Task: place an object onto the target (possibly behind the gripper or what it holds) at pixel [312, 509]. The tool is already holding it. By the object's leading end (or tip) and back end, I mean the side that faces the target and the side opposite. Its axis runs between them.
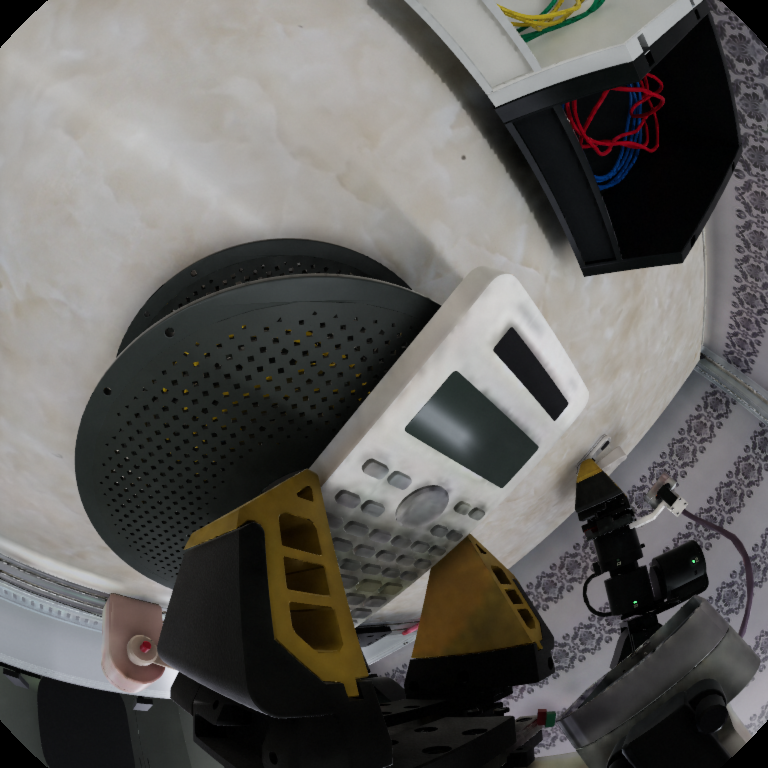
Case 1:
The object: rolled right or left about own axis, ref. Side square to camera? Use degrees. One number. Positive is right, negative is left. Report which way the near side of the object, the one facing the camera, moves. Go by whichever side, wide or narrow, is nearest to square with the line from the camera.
-27.3
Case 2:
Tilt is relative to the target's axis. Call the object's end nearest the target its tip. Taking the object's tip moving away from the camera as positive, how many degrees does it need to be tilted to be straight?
-6.3°
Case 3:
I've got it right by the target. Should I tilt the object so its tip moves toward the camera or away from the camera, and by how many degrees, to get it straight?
Tip toward the camera, 6.3°
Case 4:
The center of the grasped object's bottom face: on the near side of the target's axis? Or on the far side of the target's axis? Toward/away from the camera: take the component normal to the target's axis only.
near side
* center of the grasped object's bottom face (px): [394, 499]
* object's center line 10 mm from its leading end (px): [404, 517]
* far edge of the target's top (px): [358, 585]
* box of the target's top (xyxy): [75, 276, 508, 604]
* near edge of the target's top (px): [211, 295]
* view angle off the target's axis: 54.0 degrees
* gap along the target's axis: 20.1 mm
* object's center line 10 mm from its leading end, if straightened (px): [405, 519]
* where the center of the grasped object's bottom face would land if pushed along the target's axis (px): [375, 462]
